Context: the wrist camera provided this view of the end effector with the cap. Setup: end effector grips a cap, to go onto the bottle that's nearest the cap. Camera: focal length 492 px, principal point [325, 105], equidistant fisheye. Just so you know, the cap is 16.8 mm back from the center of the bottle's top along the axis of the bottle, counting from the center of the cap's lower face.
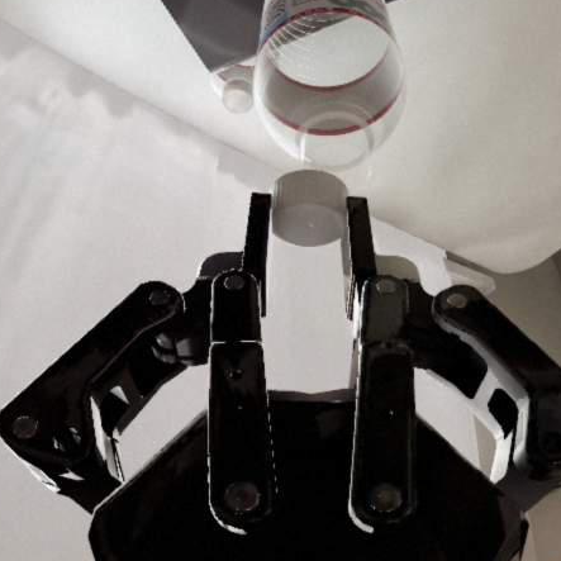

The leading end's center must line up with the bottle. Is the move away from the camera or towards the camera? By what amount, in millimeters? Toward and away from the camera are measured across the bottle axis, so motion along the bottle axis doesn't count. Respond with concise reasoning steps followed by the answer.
Leading end at [308, 196], bottle at [334, 144]
Gap along the axis ≈ 16.8 mm
Pushed straight on, it lands at [308, 163]
Its miss has a component of 16.9 px away from the camera
Scale that way ≈ 2.02 px/mm
Offset = 16.9 / 2.02 = 8.4 mm
Answer: Towards, 8.4 mm
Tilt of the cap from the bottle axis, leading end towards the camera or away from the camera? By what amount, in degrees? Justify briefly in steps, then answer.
If it were straight, the cap would be seen about 48° from end-on
It's seen about 50° from end-on
Its back end leans 50 - 48 = 2° away from the camera, so its leading end points towards the camera
Answer: Towards, 2°
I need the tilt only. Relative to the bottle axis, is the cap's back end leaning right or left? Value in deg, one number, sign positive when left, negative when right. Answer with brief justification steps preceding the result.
Leading end at [308, 196]
10 mm back along its center line: [308, 219]
If it were straight, that would be at [309, 218]
The difference has a component of 0.5 px left
At about 3.03 px/mm, that's 0.5 / 3.03 = 0.2 mm
Its back end leans asin(0.2 / 10) = 1° that way, so its leading end points right
Answer: 1
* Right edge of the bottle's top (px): [374, 142]
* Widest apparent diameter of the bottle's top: 80 px
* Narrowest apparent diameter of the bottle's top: 59 px
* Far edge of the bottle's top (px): [335, 173]
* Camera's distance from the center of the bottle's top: 17.6 cm
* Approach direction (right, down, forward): [-0.04, -0.60, 0.80]
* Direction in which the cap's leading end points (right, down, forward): [-0.02, -0.64, 0.77]
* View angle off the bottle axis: 42°
